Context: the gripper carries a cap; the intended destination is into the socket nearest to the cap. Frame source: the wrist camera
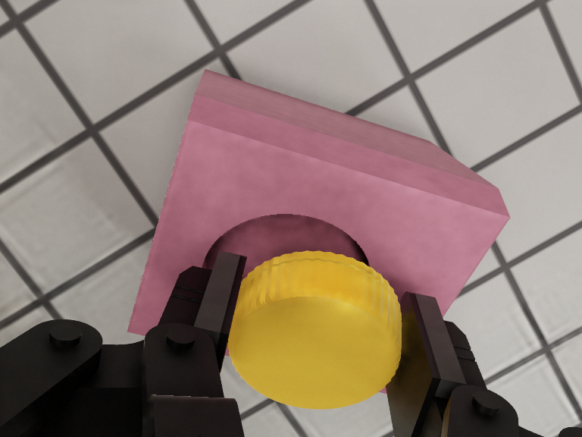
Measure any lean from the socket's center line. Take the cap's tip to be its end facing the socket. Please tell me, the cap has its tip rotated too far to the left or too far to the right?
Too far to the right.

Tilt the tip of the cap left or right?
Left

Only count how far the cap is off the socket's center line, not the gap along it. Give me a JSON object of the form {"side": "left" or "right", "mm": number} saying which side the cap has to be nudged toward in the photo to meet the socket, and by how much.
{"side": "left", "mm": 7}

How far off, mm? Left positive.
-7 mm
